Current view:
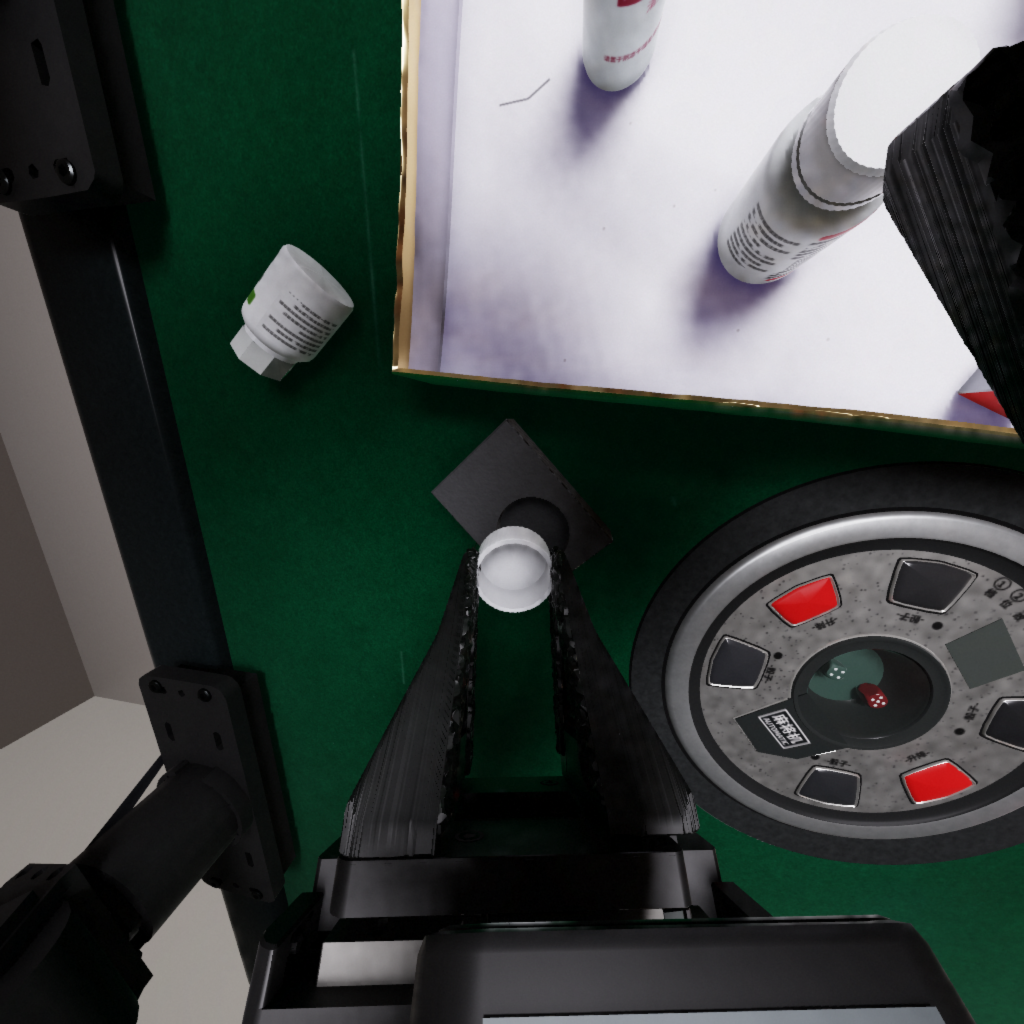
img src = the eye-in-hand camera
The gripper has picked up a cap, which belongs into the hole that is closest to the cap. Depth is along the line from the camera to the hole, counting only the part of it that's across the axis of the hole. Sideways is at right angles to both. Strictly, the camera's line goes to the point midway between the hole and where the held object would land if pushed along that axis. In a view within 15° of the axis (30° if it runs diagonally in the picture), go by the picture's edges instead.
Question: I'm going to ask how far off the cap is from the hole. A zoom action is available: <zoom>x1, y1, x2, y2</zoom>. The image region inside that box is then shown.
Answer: <zoom>450, 460, 590, 600</zoom>
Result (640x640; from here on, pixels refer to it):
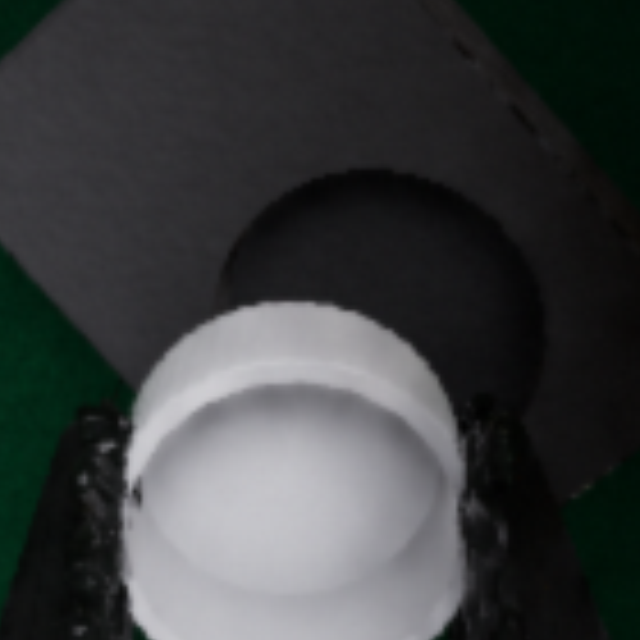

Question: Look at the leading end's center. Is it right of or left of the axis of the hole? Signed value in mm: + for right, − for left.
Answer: -2.8

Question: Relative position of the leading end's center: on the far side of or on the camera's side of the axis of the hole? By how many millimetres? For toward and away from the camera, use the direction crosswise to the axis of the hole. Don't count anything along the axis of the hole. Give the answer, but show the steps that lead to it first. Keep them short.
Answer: Leading end at x=291, y=453, hole at x=375, y=334
Gap along the axis ≈ 29.2 mm
Pushed straight in, it lands at x=339, y=351
Its miss has a component of 29.9 px away from the camera
Scale that way ≈ 8.76 px/mm
Offset = 29.9 / 8.76 = 3.4 mm
=> 3.4 mm to the far side

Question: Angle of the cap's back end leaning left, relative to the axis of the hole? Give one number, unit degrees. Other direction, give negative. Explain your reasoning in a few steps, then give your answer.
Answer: Leading end at x=291, y=453
10 mm back along its center line: x=292, y=504
If it were straight, that would be at x=270, y=497
The difference has a component of 22.7 px right
At about 11.87 px/mm, that's 22.7 / 11.87 = 1.9 mm
Its back end leans asin(1.9 / 10) = 11° that way, so its leading end points left
=> -11
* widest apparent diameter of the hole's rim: 338 px
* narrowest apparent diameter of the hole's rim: 316 px
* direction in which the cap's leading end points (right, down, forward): [0.00, -0.30, 0.95]
